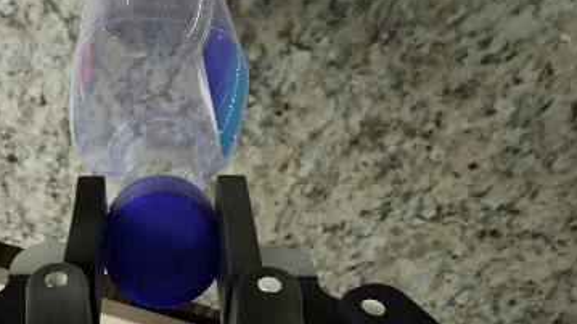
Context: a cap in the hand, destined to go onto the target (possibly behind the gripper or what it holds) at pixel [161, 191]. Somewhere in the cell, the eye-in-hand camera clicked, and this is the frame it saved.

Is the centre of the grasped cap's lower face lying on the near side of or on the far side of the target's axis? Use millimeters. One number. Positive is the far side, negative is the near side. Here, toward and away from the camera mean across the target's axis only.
+0.1
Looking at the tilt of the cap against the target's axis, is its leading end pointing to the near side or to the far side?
Far side
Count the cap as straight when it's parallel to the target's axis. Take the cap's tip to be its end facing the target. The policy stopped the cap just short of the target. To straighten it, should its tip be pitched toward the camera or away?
Its tip should be pitched toward the camera.
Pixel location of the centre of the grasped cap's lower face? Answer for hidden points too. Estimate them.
[161, 229]
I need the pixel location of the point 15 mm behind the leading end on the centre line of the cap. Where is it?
[162, 245]
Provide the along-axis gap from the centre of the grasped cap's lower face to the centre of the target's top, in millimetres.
17.4 mm
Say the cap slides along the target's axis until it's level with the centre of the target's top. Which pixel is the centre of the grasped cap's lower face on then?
[160, 192]
